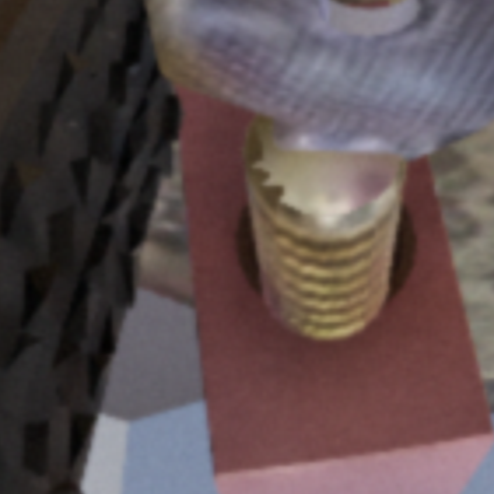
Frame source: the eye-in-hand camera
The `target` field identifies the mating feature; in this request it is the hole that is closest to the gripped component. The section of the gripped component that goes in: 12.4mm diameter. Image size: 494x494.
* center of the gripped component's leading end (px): [324, 284]
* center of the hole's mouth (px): [326, 239]
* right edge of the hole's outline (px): [405, 243]
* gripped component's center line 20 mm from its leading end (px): [324, 197]
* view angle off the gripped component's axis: 21°
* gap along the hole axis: 2.7 mm
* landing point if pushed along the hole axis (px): [323, 295]

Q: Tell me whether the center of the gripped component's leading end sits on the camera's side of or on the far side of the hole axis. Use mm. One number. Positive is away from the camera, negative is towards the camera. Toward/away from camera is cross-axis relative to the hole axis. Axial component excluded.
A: -6.4

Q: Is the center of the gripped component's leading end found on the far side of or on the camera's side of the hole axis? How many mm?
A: 6.4 mm to the camera's side
